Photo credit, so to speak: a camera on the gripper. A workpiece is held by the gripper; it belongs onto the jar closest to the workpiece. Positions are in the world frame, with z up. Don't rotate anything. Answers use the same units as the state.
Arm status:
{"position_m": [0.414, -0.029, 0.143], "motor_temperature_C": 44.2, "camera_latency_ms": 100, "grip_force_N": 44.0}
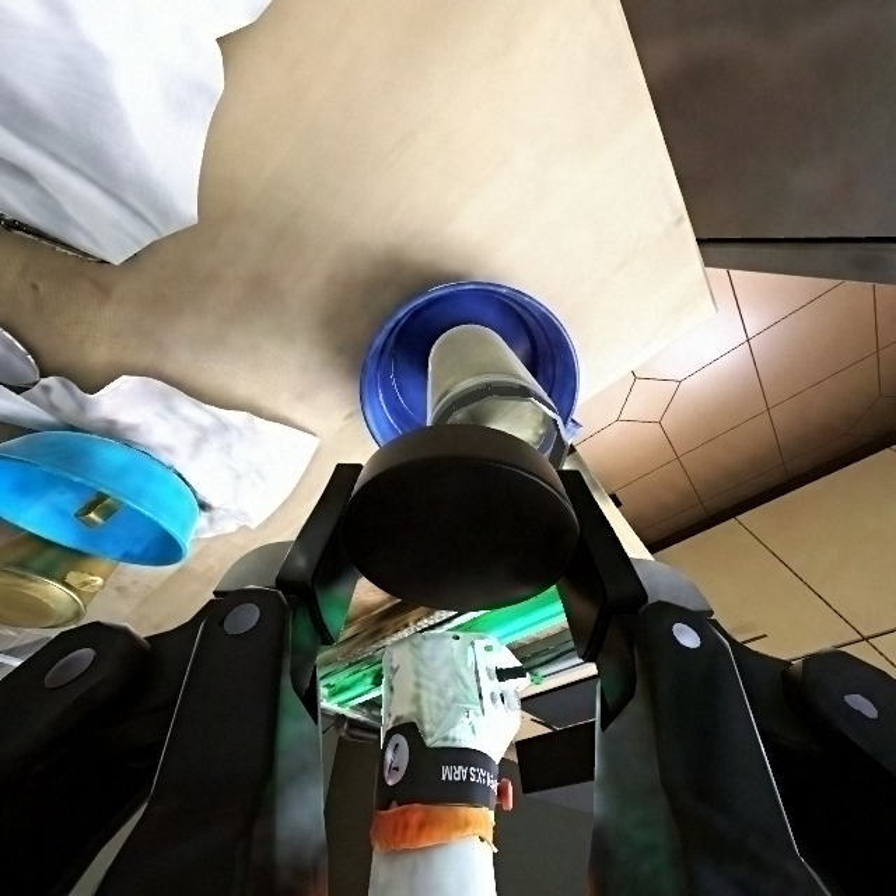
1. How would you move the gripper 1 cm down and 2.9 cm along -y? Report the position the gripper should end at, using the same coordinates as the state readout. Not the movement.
[0.414, -0.058, 0.133]
